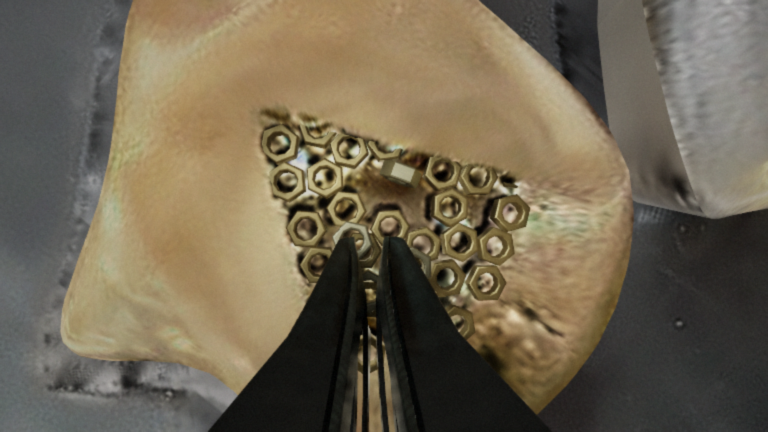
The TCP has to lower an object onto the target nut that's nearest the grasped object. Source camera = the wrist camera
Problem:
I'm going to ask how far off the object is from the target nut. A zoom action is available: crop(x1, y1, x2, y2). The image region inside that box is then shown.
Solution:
crop(300, 230, 420, 350)
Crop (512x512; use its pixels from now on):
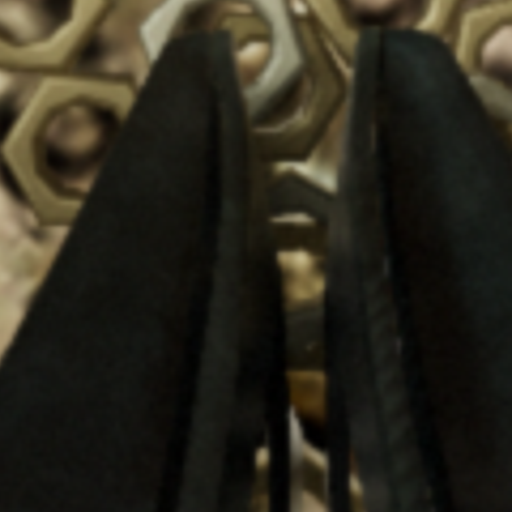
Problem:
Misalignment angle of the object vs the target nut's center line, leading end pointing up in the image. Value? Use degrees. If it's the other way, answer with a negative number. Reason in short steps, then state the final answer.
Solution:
Leading end at [293, 253]
10 mm back along its center line: [293, 281]
If it were straight, that would be at [305, 282]
The difference has a component of 0.6 px up in the image
At about 21.44 px/mm, that's 0.6 / 21.44 = 0.0 mm
Its rear end leans asin(0.0 / 10) = 0° that way
So: 0
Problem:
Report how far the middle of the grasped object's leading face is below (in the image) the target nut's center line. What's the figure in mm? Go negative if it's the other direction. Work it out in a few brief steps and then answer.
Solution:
Leading end at [293, 253], target nut at [294, 297]
Gap along the axis ≈ 1.8 mm
Pushed straight on, it lands at [291, 248]
Its miss has a component of 48.8 px up in the image
Scale that way ≈ 19.0 px/mm
Offset = 48.8 / 19.0 = 2.6 mm
So: -2.6
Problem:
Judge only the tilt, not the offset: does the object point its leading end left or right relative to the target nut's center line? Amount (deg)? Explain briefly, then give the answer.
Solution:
Leading end at [293, 253]
10 mm back along its center line: [293, 281]
If it were straight, that would be at [305, 282]
The difference has a component of 11.3 px left
At about 21.33 px/mm, that's 11.3 / 21.33 = 0.5 mm
Its rear end leans asin(0.5 / 10) = 3° that way, so its leading end points right
So: right, 3°
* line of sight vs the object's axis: 7°
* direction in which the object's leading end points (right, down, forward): [-0.03, 0.03, 1.00]
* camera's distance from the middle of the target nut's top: 10.5 cm
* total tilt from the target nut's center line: 3°
